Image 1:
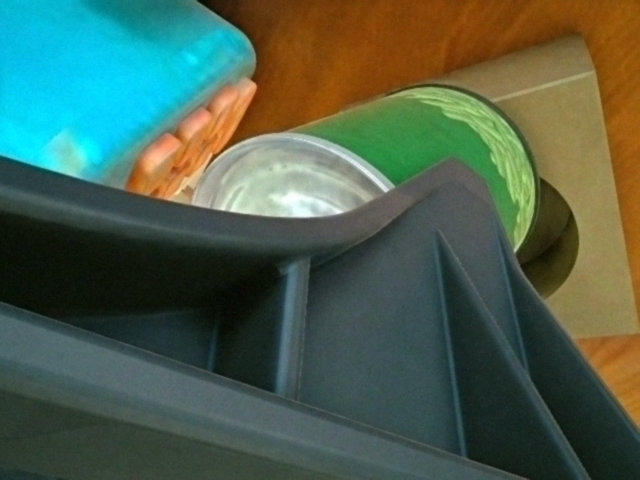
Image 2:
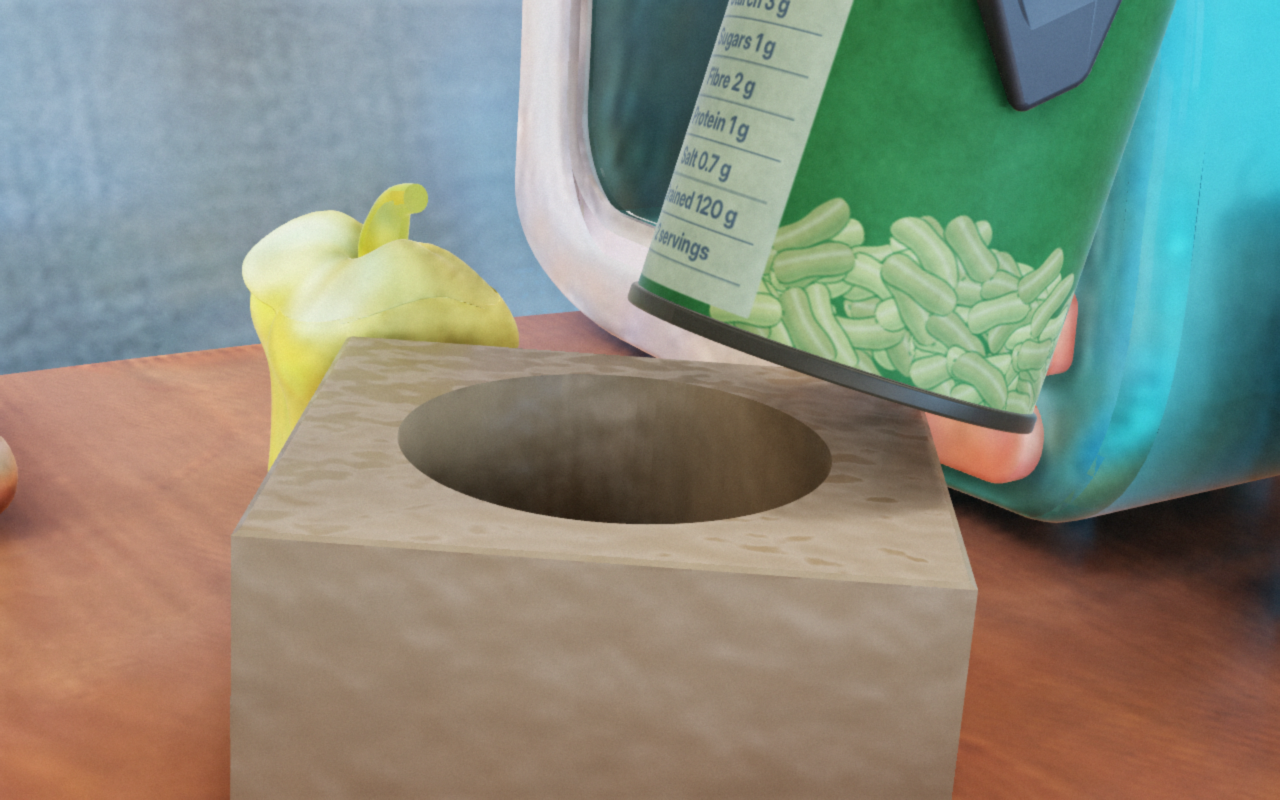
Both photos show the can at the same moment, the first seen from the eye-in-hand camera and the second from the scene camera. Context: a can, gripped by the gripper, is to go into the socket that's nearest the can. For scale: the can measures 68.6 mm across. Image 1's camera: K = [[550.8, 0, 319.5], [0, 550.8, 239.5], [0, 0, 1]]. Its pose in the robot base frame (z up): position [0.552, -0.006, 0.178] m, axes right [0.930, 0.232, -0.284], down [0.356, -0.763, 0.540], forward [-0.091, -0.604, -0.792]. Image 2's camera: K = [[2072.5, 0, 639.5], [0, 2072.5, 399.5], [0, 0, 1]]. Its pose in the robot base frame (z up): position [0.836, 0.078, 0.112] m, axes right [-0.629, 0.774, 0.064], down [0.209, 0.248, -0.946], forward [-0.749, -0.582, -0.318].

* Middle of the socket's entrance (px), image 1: (476, 244)
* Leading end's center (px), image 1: (432, 188)
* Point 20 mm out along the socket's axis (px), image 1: (472, 276)
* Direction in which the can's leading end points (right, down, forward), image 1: [0.54, -0.35, 0.77]
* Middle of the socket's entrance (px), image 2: (615, 442)
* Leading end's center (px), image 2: (827, 364)
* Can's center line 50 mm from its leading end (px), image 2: (927, 67)
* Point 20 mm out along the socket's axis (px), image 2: (623, 323)
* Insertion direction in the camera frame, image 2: [-0.06, 0.95, 0.32]
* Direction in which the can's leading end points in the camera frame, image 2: [-0.31, 0.94, 0.12]
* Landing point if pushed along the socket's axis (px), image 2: (820, 446)
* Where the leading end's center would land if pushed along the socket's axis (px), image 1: (437, 170)
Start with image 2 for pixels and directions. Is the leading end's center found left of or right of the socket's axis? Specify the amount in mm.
Right, 33.3 mm
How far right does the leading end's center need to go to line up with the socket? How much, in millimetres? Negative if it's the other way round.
-33.3
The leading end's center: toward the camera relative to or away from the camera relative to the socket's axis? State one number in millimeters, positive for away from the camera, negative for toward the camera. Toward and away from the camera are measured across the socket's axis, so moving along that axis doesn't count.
+6.2
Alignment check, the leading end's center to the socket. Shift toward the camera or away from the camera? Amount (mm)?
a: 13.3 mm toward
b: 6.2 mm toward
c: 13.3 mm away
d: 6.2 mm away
b
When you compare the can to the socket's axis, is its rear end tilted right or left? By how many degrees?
Right, 14 degrees
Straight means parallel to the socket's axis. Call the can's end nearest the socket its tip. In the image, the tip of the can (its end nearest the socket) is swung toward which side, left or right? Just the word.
left
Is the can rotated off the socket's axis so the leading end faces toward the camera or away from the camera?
Toward
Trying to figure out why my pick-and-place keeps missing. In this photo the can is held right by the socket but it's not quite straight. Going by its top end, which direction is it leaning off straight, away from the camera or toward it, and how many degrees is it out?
Away from the camera, 12°
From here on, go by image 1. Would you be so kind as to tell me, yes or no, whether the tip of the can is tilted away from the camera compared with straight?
Yes
